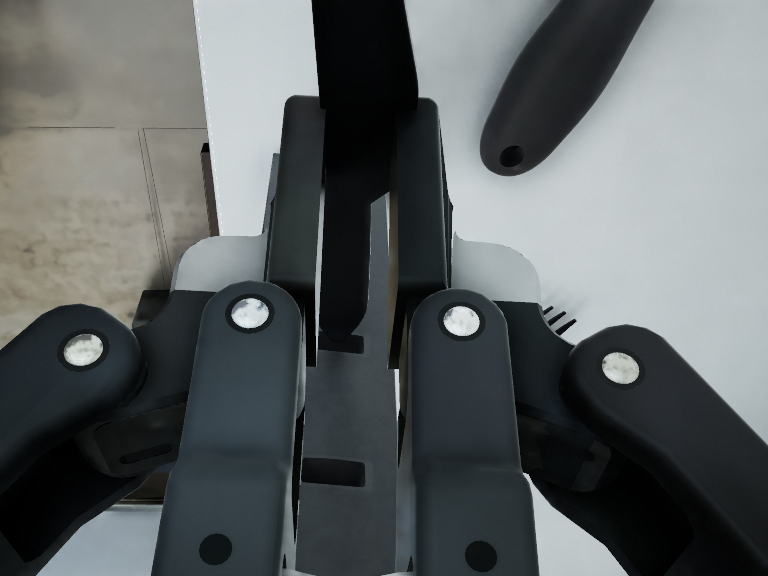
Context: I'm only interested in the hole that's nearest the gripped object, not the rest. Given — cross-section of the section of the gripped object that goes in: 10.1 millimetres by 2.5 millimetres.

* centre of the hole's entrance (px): (336, 341)

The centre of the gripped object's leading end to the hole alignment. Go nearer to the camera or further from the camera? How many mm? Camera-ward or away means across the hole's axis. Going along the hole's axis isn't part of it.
0.3 mm further
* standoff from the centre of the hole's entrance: 1.7 mm

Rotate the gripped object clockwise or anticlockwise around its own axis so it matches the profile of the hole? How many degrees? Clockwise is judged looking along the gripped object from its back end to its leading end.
3° clockwise

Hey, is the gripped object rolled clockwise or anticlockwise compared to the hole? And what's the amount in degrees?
3° anticlockwise
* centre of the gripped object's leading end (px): (336, 338)
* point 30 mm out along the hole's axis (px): (352, 256)
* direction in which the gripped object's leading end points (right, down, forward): [-0.07, 0.34, 0.94]
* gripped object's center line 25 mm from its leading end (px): (338, 309)

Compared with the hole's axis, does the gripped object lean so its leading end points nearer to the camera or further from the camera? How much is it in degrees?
31° further
